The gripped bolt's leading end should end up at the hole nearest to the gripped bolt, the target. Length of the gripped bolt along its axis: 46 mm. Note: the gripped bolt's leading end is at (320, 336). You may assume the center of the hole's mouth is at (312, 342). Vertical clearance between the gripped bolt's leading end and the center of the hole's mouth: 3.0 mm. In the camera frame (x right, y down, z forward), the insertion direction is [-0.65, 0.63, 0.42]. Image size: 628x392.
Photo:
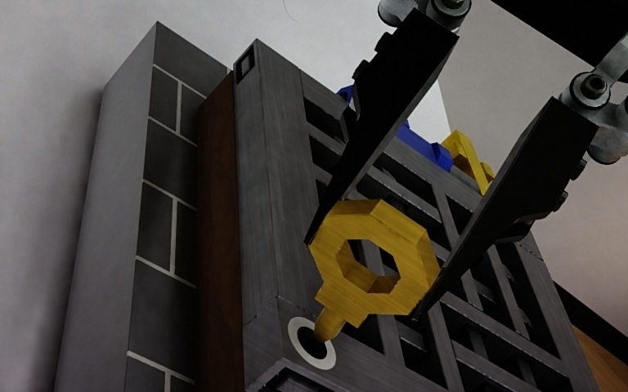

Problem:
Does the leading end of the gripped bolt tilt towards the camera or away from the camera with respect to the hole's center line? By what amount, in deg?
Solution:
Away, 23°

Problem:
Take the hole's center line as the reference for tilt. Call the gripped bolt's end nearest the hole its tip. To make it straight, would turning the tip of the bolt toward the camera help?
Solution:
Yes

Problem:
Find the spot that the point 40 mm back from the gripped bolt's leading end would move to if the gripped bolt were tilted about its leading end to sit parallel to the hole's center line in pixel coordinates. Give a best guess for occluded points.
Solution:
(440, 232)

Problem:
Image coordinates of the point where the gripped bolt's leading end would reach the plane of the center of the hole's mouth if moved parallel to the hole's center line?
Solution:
(312, 343)

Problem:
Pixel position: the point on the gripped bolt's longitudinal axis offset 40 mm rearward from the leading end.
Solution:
(387, 237)

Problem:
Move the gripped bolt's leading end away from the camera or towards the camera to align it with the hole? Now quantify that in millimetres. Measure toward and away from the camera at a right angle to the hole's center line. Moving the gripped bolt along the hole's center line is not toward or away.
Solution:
0 mm

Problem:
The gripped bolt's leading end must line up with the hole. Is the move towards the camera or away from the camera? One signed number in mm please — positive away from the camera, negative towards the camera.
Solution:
0

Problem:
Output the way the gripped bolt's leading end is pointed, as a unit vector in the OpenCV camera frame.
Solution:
[-0.34, 0.62, 0.71]
